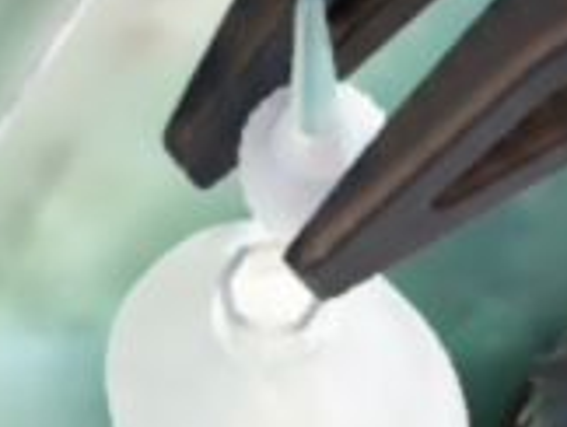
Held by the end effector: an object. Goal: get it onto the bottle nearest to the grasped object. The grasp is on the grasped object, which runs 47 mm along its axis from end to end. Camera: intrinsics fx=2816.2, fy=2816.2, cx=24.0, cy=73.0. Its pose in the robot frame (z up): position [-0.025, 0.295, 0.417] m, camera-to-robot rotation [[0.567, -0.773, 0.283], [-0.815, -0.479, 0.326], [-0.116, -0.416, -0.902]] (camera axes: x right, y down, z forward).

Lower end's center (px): (318, 182)
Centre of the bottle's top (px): (272, 288)
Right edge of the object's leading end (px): (394, 176)
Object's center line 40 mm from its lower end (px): (311, 24)
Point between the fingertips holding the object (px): (238, 225)
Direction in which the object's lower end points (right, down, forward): [0.11, 0.41, 0.90]
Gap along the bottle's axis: 14.1 mm
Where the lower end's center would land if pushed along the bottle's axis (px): (320, 230)
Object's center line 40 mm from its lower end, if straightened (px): (308, 22)
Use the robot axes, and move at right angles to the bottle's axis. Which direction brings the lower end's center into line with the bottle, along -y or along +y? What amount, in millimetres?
+y, 0.8 mm
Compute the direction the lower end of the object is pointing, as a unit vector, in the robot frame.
[0.00, 0.01, -1.00]
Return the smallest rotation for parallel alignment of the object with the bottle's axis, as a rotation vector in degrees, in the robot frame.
[0, 0, 0]
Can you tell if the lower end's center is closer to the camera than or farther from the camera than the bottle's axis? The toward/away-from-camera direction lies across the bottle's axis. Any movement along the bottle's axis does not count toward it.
Farther
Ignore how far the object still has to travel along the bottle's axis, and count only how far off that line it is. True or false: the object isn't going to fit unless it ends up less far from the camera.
True
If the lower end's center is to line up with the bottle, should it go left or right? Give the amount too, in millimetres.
Left, 5.9 mm
